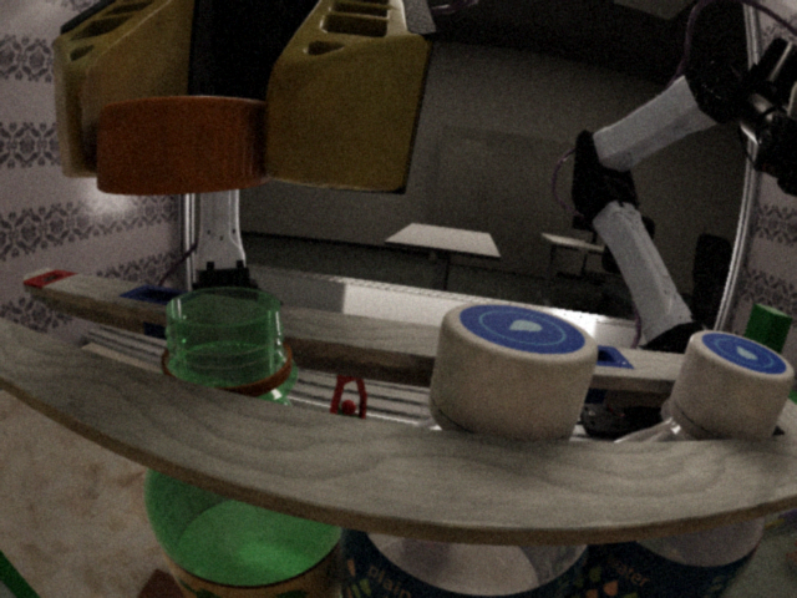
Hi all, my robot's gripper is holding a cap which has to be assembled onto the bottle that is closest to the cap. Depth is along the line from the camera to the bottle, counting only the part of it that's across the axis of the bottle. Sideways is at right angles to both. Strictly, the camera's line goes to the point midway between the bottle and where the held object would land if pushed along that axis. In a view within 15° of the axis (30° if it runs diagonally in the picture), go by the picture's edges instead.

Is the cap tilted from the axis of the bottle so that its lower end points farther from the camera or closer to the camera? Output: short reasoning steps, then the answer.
Lower end at [184, 179]
10 mm back along its center line: [187, 118]
If it were straight, that would be at [188, 119]
The difference has a component of 1.0 px closer to the camera
At about 0.85 px/mm, that's 1.0 / 0.85 = 1.2 mm
Its top leans asin(1.2 / 10) = 7° that way, so its lower end points farther from the camera
Final answer: farther
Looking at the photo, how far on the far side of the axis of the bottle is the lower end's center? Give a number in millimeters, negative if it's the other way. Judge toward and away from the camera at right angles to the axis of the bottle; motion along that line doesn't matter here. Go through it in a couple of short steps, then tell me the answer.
Lower end at [184, 179], bottle at [223, 303]
Gap along the axis ≈ 25.8 mm
Pushed straight on, it lands at [189, 326]
Its miss has a component of 20.2 px closer to the camera
Scale that way ≈ 1.79 px/mm
Offset = 20.2 / 1.79 = 11.3 mm
Final answer: -11.3
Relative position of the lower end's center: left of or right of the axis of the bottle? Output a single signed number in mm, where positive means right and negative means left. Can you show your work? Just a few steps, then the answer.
Lower end at [184, 179], bottle at [223, 303]
Gap along the axis ≈ 25.8 mm
Pushed straight on, it lands at [189, 326]
Its miss has a component of 35.1 px left
Scale that way ≈ 4.94 px/mm
Offset = 35.1 / 4.94 = 7.1 mm
Final answer: -7.1
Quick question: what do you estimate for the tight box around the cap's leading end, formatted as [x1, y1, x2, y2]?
[96, 168, 272, 195]
